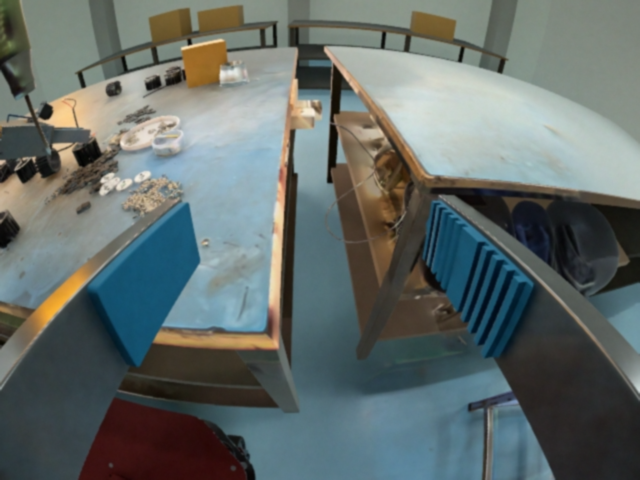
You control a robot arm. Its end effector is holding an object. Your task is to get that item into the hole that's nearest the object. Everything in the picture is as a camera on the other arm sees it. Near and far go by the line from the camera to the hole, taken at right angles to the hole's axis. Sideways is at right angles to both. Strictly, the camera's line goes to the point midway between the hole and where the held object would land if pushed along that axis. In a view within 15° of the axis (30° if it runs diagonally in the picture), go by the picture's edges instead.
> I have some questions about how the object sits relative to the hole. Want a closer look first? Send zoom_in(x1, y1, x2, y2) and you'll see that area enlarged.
zoom_in(30, 80, 130, 180)
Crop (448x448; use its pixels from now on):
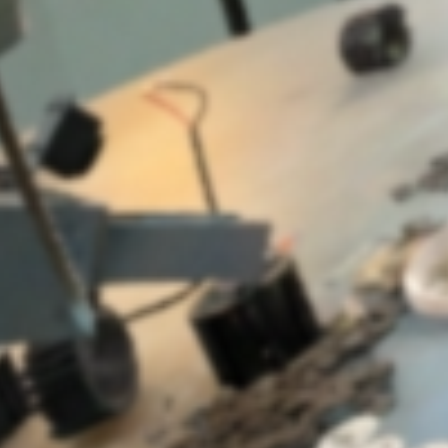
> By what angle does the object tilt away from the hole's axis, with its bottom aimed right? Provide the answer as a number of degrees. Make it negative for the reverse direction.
4
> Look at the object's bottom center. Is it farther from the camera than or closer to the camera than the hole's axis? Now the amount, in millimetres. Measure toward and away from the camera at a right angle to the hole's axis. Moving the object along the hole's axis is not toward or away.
Unclear from this view: probably between 7 mm closer and 22 mm farther. A closer look or another angle would help.
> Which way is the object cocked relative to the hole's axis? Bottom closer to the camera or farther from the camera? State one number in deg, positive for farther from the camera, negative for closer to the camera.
5
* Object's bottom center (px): [243, 272]
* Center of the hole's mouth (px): [238, 283]
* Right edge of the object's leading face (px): [269, 254]
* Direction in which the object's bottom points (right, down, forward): [-0.04, 0.58, 0.81]
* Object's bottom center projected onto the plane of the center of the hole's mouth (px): [245, 277]
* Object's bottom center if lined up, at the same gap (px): [236, 277]
